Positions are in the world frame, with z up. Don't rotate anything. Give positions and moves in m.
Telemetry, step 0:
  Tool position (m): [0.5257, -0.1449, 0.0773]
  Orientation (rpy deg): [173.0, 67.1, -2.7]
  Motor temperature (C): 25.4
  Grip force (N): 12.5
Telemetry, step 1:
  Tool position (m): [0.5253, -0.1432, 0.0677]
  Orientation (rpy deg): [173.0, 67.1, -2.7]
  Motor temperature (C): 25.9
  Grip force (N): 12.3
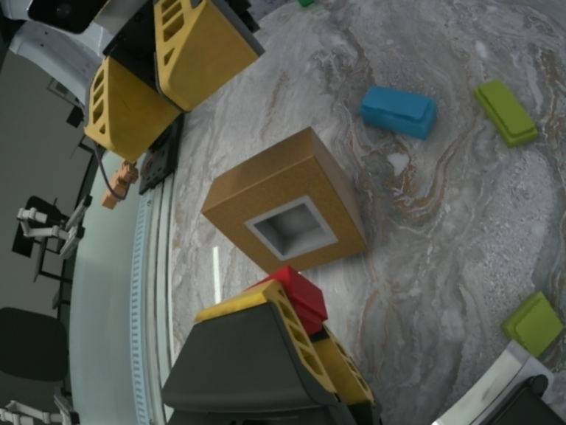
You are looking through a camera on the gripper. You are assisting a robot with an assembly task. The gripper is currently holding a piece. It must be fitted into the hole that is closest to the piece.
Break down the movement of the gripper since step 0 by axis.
[-0.0004, 0.0017, -0.0096]
